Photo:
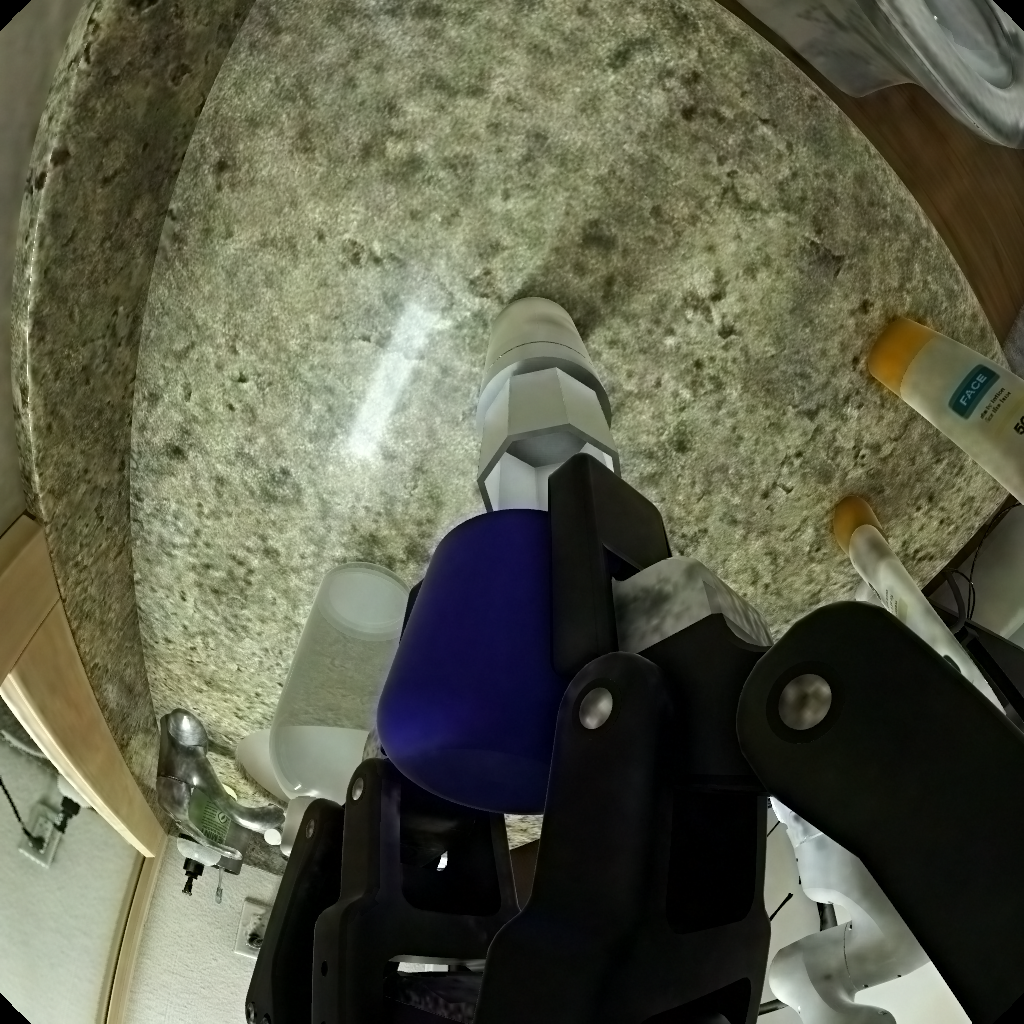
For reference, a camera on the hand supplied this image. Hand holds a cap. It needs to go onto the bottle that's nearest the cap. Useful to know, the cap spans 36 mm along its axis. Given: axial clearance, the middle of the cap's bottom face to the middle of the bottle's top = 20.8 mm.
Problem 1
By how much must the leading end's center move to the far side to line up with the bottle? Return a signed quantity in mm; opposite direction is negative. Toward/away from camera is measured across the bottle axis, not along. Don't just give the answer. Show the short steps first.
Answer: Leading end at (529, 592), bottle at (552, 491)
Gap along the axis ≈ 20.8 mm
Pushed straight on, it lands at (527, 520)
Its miss has a component of 27.7 px to the far side
Scale that way ≈ 3.97 px/mm
Offset = 27.7 / 3.97 = 7.0 mm
So: -7.0
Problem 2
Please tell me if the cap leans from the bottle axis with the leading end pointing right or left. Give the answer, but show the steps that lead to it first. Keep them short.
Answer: Leading end at (529, 592)
30 mm back along its center line: (503, 745)
If it were straight, that would be at (532, 747)
The difference has a component of 29.2 px left
At about 7.37 px/mm, that's 29.2 / 7.37 = 4.0 mm
Its rear end leans asin(4.0 / 30) = 8° that way, so its leading end points right
So: Right
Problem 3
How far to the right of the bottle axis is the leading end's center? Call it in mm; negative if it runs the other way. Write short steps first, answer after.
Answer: Leading end at (529, 592), bottle at (552, 491)
Gap along the axis ≈ 20.8 mm
Pushed straight on, it lands at (527, 520)
Its miss has a component of 27.7 px left
Scale that way ≈ 4.88 px/mm
Offset = 27.7 / 4.88 = 5.7 mm
So: -5.7
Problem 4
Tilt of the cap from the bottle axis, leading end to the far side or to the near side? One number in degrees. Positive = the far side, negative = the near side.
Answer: 1
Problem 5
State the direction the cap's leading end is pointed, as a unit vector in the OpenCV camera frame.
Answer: [0.14, -0.58, 0.80]
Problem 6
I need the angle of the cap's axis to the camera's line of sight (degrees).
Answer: 46°
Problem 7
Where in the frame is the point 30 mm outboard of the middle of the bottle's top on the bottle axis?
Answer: (564, 601)
